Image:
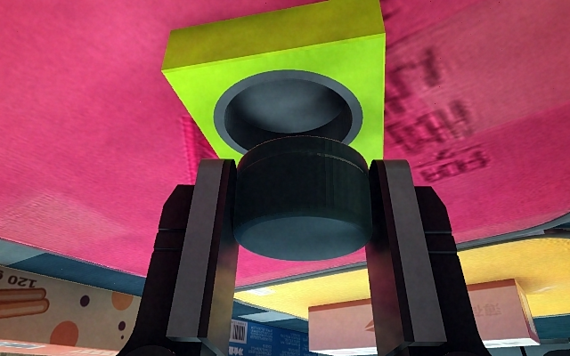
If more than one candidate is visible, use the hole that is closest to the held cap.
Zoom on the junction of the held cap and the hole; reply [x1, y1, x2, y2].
[140, 0, 460, 320]
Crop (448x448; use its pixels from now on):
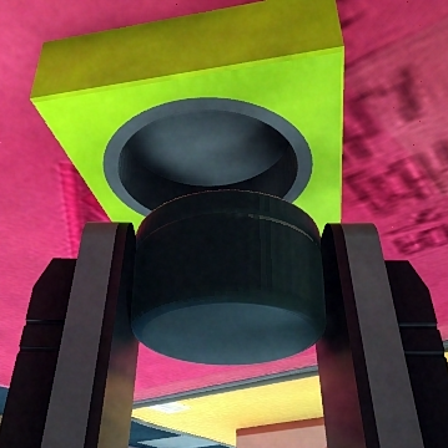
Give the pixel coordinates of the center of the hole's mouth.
(207, 174)
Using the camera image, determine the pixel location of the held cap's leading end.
(227, 242)
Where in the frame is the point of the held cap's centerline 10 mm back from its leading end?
(227, 294)
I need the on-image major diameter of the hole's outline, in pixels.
180
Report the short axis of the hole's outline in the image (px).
113
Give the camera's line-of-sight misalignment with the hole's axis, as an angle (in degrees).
52
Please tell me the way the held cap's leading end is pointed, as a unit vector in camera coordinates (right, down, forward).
[0.02, -0.86, 0.50]
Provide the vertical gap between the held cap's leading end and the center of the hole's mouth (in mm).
18.5
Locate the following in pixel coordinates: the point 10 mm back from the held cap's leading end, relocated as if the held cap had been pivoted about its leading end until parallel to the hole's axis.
(228, 294)
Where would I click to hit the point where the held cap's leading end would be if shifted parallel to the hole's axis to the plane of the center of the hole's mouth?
(225, 160)
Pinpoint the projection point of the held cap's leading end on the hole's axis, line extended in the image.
(207, 255)
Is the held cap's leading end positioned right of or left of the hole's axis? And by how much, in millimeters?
3.5 mm right
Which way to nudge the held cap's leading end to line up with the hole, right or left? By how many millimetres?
3.5 mm left
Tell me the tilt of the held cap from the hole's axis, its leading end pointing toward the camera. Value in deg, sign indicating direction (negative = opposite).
0
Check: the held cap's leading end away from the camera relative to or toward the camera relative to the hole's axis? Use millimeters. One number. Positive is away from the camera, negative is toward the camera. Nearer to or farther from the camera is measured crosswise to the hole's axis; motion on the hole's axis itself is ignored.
-4.5
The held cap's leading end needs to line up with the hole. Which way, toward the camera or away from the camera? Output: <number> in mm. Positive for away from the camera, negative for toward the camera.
4.5
